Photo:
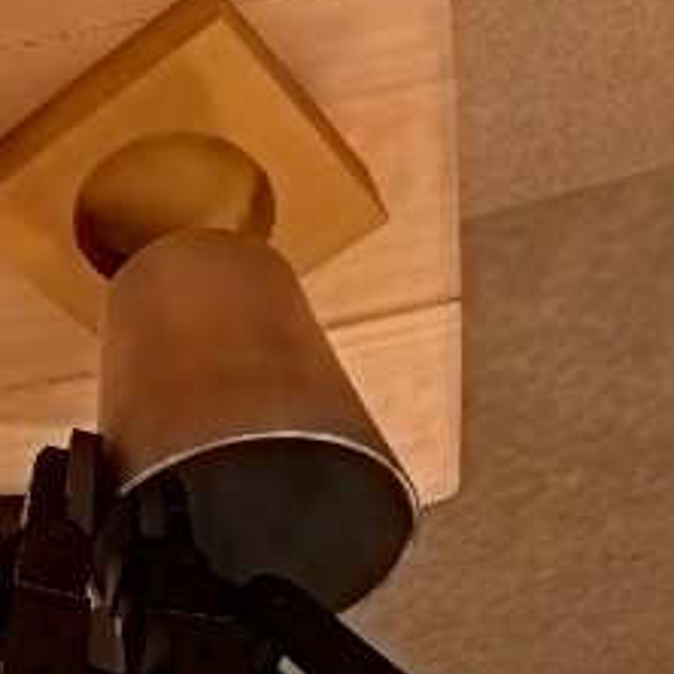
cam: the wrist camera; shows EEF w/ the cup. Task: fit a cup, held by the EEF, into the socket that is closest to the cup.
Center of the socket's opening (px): (175,219)
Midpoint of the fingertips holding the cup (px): (103,487)
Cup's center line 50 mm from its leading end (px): (225,423)
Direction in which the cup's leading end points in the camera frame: [-0.16, -0.45, 0.88]
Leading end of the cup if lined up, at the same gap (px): (184,293)
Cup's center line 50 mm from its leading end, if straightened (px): (220,438)
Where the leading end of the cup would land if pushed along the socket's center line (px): (191,237)

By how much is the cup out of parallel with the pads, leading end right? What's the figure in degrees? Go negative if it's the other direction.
-5

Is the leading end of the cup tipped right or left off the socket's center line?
Left

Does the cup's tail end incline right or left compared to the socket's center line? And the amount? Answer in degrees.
Right, 2°

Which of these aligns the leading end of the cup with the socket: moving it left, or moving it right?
Left

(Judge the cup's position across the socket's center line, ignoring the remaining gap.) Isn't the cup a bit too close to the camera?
No

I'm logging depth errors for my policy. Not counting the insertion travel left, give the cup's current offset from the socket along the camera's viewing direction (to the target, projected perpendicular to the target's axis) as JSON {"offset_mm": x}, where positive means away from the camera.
{"offset_mm": 8.1}

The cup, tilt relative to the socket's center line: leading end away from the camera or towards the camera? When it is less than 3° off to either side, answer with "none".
Away

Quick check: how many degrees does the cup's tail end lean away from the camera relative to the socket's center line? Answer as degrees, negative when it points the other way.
-6
